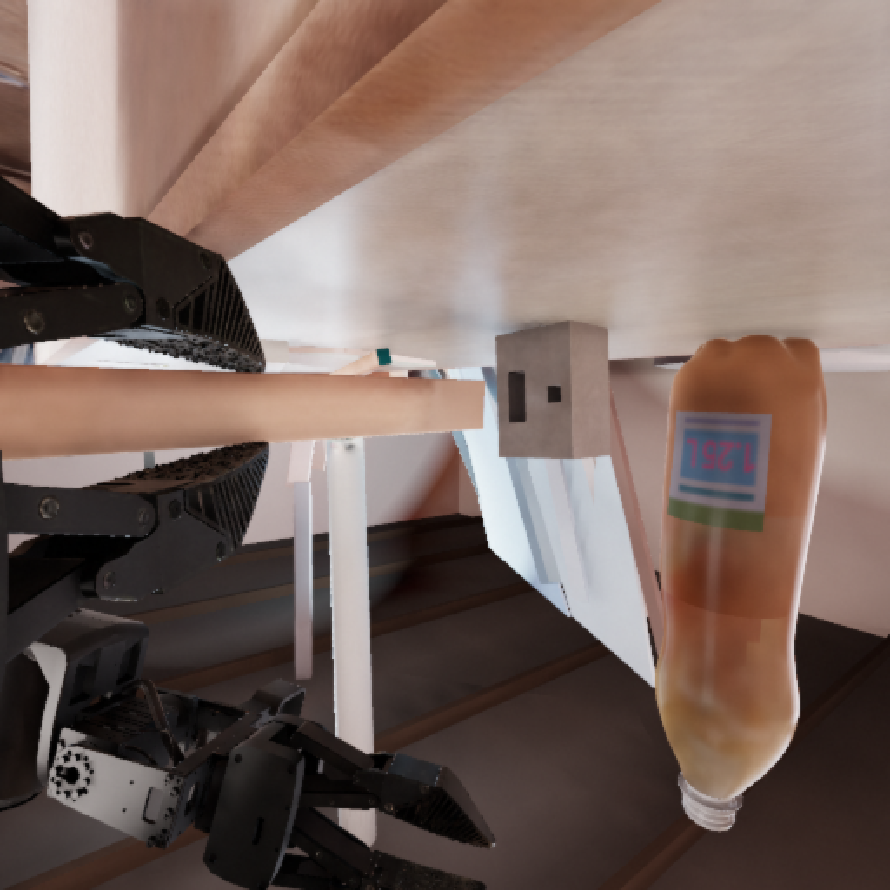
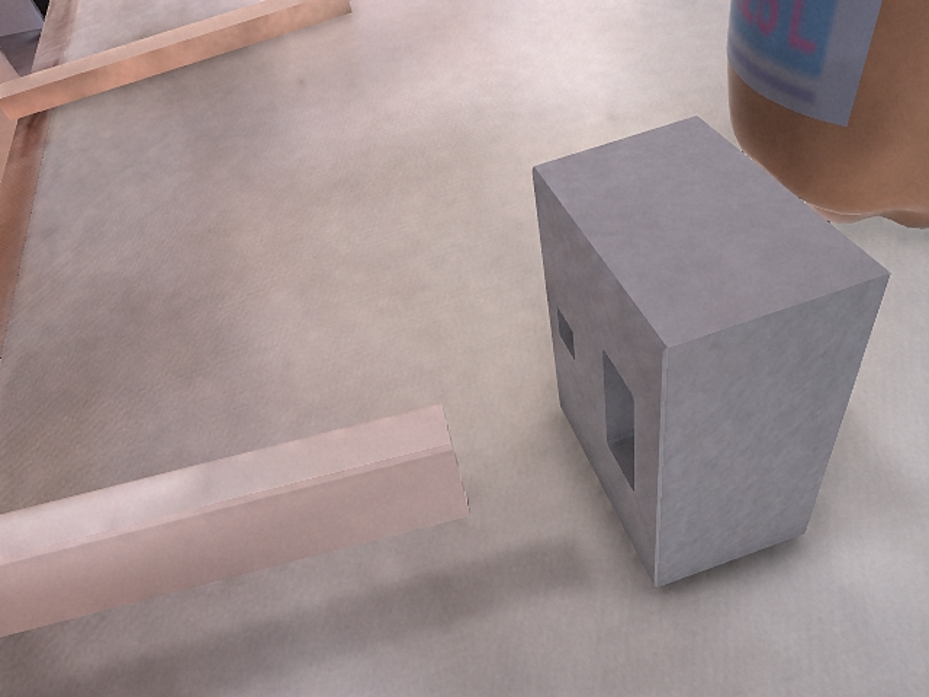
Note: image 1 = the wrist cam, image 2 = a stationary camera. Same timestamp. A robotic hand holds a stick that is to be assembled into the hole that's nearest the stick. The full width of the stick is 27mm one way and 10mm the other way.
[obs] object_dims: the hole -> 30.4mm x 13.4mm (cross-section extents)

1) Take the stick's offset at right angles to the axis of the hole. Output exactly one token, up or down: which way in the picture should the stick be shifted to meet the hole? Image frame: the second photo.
down
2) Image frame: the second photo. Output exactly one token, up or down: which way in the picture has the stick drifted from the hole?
up
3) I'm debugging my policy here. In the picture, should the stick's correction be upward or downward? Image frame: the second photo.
Downward
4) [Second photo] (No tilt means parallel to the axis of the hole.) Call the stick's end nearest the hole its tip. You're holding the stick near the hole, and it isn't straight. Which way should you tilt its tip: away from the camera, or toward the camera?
away
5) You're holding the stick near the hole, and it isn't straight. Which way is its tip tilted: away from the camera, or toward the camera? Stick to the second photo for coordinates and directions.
toward
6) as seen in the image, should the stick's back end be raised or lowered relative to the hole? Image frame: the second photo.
it should be lowered.
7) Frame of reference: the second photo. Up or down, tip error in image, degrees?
Down 5°
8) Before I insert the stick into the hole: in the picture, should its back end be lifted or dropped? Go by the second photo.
Dropped
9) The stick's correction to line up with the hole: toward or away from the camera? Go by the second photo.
Away
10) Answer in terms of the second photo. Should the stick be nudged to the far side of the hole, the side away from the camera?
Yes
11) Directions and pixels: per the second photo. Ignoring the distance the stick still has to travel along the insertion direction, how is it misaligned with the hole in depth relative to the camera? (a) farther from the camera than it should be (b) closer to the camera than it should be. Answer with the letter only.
b
